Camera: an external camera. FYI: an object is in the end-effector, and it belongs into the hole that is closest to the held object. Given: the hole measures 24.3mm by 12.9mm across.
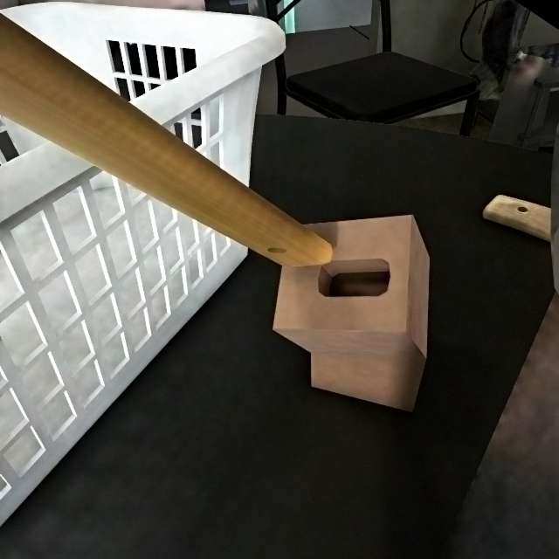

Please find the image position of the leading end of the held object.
(308, 257)
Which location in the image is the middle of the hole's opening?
(352, 277)
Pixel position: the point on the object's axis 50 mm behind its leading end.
(215, 198)
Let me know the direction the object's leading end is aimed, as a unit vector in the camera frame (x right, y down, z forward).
[0.50, 0.24, 0.83]
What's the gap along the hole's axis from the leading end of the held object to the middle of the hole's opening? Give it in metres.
0.0066 m
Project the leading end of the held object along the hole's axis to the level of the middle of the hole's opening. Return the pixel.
(315, 264)
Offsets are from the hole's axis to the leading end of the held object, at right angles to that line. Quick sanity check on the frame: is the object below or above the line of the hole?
Above
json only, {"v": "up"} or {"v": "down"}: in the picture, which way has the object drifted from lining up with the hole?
{"v": "up"}
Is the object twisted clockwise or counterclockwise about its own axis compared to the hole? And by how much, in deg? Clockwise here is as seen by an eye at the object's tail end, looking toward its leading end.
0 degrees
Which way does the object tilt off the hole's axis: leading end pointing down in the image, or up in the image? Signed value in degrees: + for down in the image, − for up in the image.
-7
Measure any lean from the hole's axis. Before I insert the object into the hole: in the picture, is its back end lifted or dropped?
Dropped
